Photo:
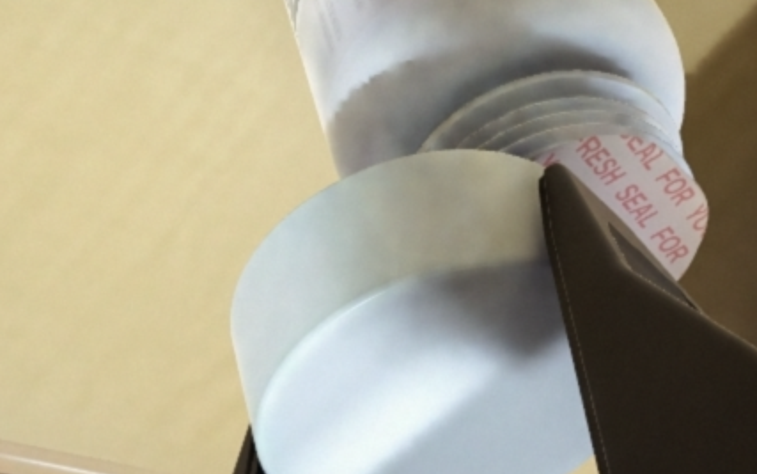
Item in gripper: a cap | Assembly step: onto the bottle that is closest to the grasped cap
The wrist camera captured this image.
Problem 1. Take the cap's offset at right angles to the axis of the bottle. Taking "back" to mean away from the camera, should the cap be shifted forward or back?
back

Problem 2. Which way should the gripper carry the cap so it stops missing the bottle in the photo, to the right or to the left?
It should carry it to the right.
